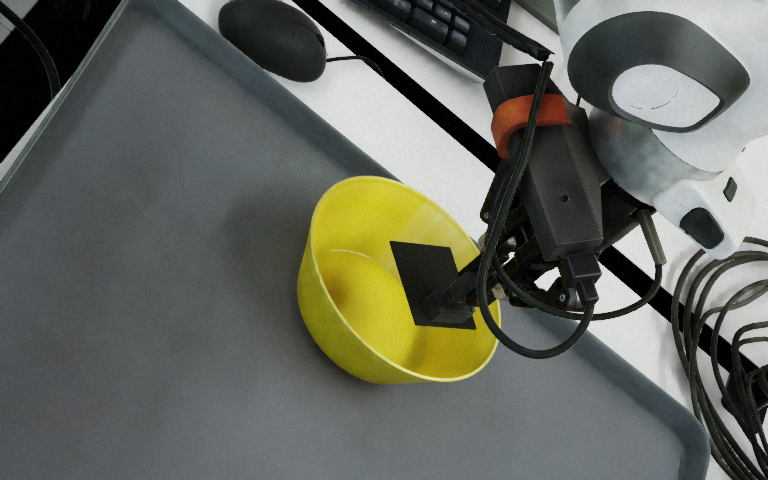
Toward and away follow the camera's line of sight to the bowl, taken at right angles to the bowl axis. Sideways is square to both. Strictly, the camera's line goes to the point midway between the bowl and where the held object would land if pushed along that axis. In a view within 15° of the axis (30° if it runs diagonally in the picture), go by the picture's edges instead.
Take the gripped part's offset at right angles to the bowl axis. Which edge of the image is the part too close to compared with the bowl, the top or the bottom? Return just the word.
bottom
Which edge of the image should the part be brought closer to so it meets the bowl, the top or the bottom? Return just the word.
top
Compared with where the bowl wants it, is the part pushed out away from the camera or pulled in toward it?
Pushed out
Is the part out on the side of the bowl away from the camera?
Yes
